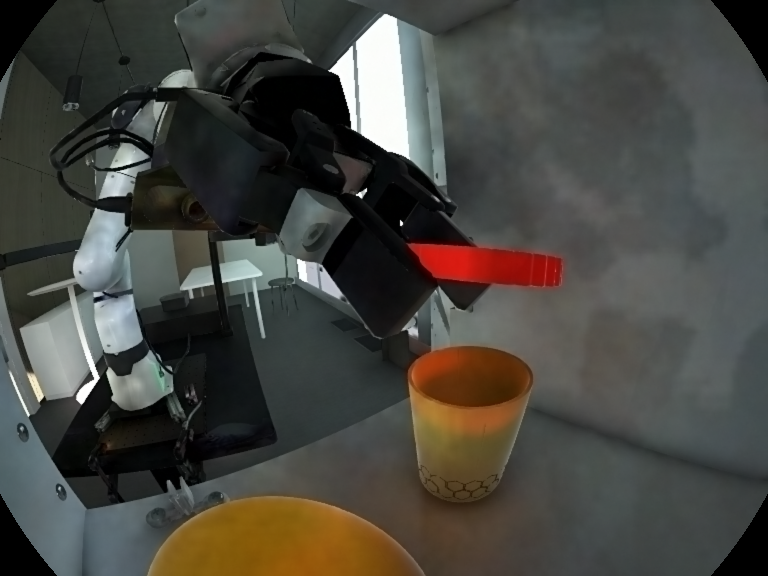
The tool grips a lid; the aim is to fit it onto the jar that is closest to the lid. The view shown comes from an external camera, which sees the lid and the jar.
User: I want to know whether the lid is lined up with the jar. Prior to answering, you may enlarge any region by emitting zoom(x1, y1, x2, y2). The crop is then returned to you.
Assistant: zoom(310, 200, 630, 520)
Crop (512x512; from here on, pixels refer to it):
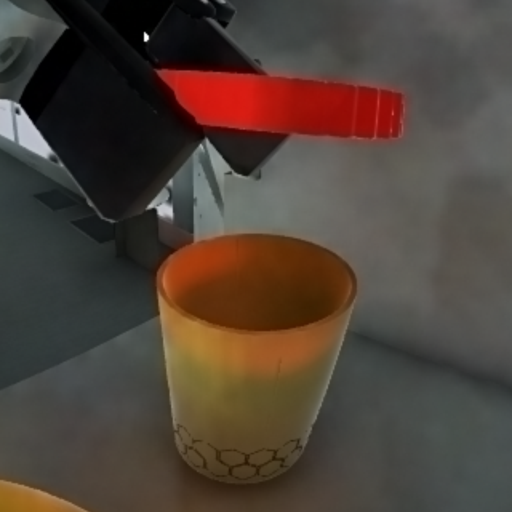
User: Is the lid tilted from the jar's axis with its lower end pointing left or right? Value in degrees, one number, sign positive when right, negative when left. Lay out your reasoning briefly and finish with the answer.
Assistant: Lower end at (268, 122)
10 mm back along its center line: (272, 68)
If it were straight, that would be at (268, 68)
The difference has a component of 4.4 px right
At about 5.33 px/mm, that's 4.4 / 5.33 = 0.8 mm
Its upper end leans asin(0.8 / 10) = 5° that way, so its lower end points left
Final answer: -5
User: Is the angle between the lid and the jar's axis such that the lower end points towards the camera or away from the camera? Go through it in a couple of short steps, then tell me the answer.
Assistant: If it were straight, the lid would be seen about 79° from end-on
It's seen about 87° from end-on
Its upper end leans 87 - 79 = 8° away from the camera, so its lower end points towards the camera
Final answer: towards
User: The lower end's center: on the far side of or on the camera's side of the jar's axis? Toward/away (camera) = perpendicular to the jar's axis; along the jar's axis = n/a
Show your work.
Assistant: Lower end at (268, 122), jar at (257, 274)
Gap along the axis ≈ 35.3 mm
Pushed straight on, it lands at (261, 287)
Its miss has a component of 12.3 px towards the camera
Scale that way ≈ 2.3 px/mm
Offset = 12.3 / 2.3 = 5.3 mm
Final answer: camera's side
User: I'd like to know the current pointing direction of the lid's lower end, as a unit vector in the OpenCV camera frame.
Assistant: [-0.06, 0.99, 0.12]
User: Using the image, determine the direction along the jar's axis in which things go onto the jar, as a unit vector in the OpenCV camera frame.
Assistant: [0.06, 0.97, 0.23]
